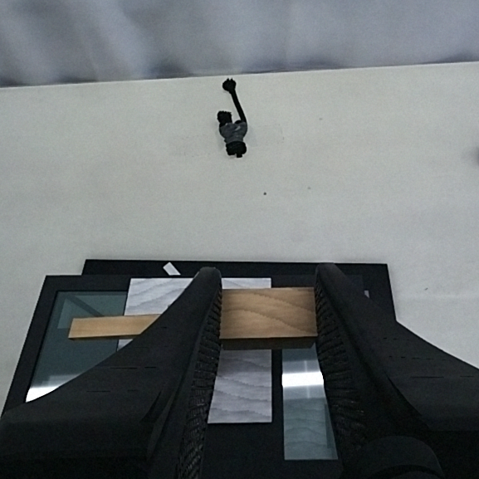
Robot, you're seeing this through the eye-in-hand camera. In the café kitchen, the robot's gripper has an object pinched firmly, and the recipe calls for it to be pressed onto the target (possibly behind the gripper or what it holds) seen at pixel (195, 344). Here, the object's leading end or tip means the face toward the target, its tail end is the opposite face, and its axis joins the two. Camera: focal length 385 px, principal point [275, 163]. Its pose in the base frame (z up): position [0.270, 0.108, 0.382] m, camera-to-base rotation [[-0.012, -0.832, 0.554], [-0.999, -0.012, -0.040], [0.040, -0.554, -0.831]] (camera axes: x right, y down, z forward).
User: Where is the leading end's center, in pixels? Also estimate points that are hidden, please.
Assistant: [193, 328]
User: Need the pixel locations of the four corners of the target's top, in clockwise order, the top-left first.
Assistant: [130, 277], [271, 277], [272, 423], [100, 426]
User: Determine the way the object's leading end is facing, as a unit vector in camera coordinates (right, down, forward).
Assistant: [-0.03, 0.58, 0.82]
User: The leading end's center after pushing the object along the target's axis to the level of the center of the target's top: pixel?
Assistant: [204, 344]
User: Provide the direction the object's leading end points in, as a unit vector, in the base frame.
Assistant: [-0.03, -0.01, -1.00]
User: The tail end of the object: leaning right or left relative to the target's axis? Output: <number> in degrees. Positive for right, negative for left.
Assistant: -1
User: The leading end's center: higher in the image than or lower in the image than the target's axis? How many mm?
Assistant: 0.0 mm
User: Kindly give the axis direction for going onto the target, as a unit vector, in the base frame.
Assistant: [0.00, 0.00, -1.00]
